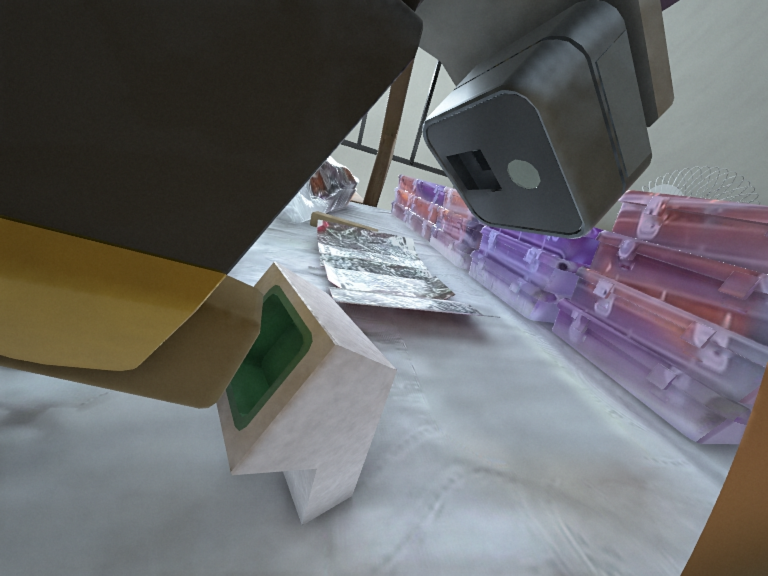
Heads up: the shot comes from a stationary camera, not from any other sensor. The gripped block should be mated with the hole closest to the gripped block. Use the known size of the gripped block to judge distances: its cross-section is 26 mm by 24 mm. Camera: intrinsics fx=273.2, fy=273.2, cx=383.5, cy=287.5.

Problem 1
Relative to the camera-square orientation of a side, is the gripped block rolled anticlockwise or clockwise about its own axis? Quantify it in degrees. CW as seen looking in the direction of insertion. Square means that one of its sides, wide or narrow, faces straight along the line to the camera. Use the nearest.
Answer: Clockwise, 28°

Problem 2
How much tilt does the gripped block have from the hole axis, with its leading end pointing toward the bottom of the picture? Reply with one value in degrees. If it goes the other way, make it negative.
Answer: +1

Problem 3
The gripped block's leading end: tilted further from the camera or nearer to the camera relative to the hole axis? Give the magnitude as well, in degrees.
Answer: Nearer, 21°

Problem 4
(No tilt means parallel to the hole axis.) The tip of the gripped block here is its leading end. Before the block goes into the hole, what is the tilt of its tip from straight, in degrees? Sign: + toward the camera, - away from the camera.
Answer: +21°

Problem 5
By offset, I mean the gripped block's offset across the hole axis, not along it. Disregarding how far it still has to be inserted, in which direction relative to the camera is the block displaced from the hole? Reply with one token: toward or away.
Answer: toward

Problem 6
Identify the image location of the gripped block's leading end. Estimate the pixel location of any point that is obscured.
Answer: (243, 344)

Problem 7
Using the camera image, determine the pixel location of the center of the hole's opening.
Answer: (259, 348)

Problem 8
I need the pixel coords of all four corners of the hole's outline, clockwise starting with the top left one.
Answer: (273, 290), (306, 342), (241, 422), (222, 352)

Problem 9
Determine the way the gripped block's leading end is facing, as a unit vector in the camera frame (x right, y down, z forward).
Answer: [0.76, 0.44, 0.47]

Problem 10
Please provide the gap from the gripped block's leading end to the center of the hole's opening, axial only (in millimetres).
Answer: 7.0 mm

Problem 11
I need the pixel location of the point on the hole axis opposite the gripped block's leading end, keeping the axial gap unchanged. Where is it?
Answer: (237, 341)

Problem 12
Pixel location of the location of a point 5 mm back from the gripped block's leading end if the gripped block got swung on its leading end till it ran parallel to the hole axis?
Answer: (225, 338)

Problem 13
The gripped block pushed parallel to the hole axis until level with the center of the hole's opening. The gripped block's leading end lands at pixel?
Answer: (266, 351)
